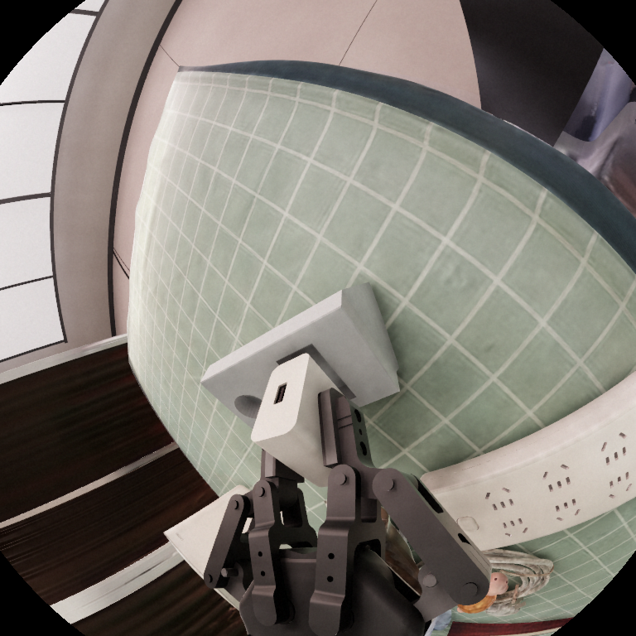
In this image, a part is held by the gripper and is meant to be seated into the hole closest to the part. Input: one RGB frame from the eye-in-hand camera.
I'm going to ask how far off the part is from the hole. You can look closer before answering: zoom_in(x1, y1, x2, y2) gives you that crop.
zoom_in(230, 280, 440, 490)
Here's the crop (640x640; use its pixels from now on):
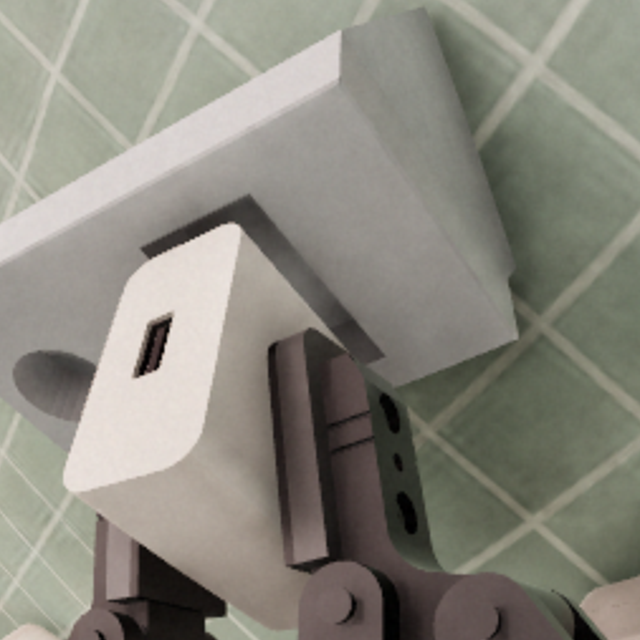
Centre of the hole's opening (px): (267, 306)
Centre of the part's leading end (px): (265, 329)
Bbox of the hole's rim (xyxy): [139, 193, 386, 396]
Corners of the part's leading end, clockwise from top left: (138, 265), (236, 218), (380, 384), (288, 417)
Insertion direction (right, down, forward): [0.09, -0.51, 0.85]
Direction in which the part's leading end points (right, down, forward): [0.10, -0.51, 0.85]
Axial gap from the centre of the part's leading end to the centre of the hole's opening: 9.6 mm
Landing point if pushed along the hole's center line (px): (269, 294)
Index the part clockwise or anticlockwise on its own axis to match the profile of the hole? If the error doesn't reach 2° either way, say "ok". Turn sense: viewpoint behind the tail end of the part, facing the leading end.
ok
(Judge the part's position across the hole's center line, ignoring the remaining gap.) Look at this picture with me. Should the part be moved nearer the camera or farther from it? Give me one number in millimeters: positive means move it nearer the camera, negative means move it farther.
-3.2 mm
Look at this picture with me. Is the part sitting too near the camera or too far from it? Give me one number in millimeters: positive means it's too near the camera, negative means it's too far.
+3.2 mm
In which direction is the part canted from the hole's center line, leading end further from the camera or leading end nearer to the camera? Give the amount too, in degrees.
0°
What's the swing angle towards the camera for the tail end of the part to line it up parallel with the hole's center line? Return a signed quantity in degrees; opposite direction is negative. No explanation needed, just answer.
0
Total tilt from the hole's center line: 0°
